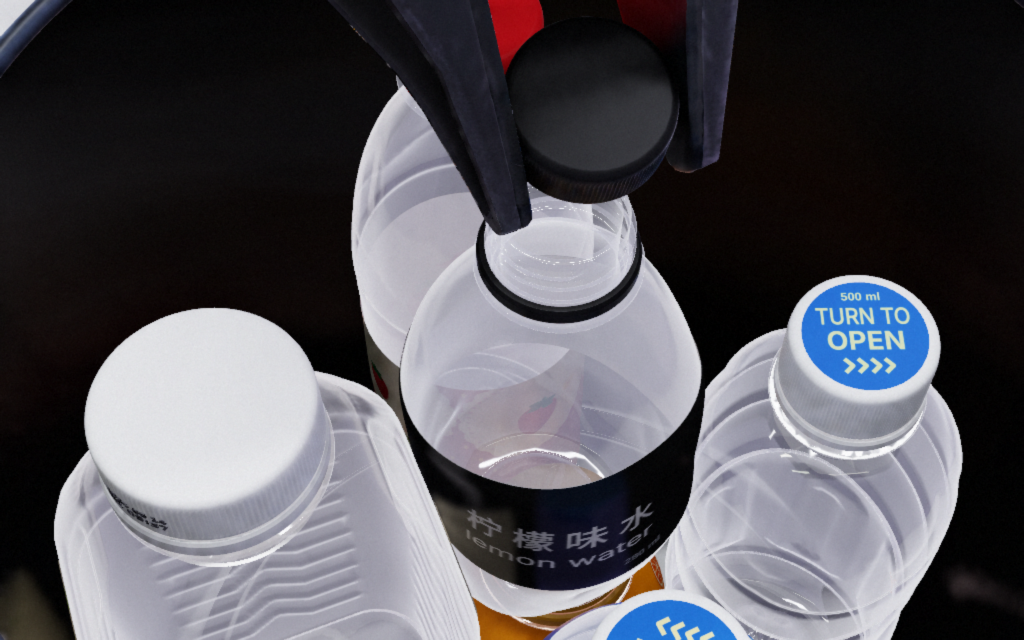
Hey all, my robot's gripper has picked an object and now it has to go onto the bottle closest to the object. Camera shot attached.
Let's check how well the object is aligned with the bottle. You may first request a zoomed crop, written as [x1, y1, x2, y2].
[410, 30, 730, 350]
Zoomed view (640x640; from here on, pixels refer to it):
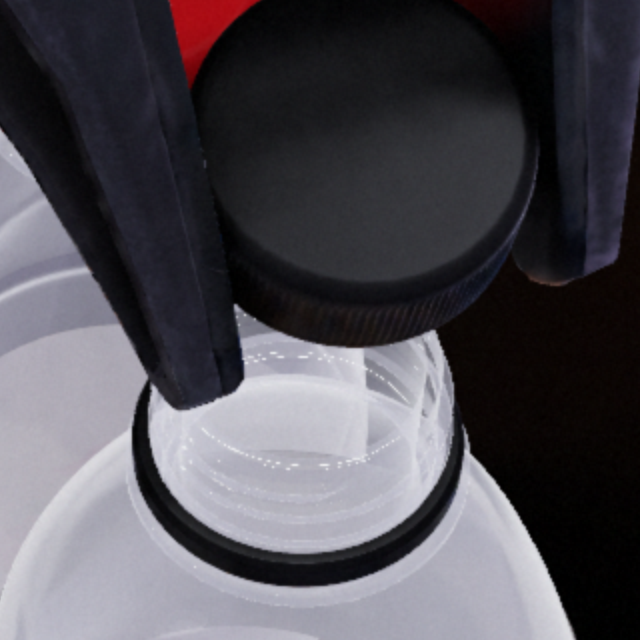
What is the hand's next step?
Tilt the object's top 4.6 degrees left and 19.0 degrees away from the camera, pivoting on its bottom. Move the object 2.6 mm left and 9.0 mm toward the camera. Then guide it straight on.
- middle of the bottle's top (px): (304, 358)
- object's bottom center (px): (348, 184)
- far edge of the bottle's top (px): (313, 251)
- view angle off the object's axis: 23.1 degrees
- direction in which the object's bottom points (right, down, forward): [-0.06, 0.24, 0.97]
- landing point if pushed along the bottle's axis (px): (339, 282)
